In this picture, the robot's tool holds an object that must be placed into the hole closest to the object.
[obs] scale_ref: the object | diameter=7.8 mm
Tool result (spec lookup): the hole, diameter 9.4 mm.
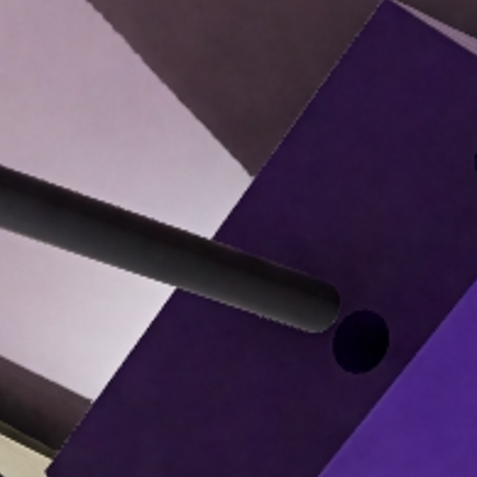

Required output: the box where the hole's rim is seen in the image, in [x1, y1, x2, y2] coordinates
[332, 309, 388, 373]
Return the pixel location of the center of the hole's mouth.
(360, 341)
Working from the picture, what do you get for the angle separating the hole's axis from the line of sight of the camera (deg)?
42
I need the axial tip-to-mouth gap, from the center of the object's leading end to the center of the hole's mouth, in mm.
6
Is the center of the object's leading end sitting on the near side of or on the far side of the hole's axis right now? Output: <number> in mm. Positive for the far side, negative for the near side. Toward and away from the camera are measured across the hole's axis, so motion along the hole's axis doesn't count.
3
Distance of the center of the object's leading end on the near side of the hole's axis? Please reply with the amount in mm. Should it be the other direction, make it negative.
-3
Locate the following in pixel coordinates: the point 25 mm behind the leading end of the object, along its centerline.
(193, 263)
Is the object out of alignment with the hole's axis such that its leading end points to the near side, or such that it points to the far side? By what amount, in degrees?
0 degrees
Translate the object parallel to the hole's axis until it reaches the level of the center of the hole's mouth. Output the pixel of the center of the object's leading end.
(349, 317)
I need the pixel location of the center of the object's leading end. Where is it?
(321, 307)
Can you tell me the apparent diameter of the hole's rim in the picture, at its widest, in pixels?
66
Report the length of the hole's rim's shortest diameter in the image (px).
54
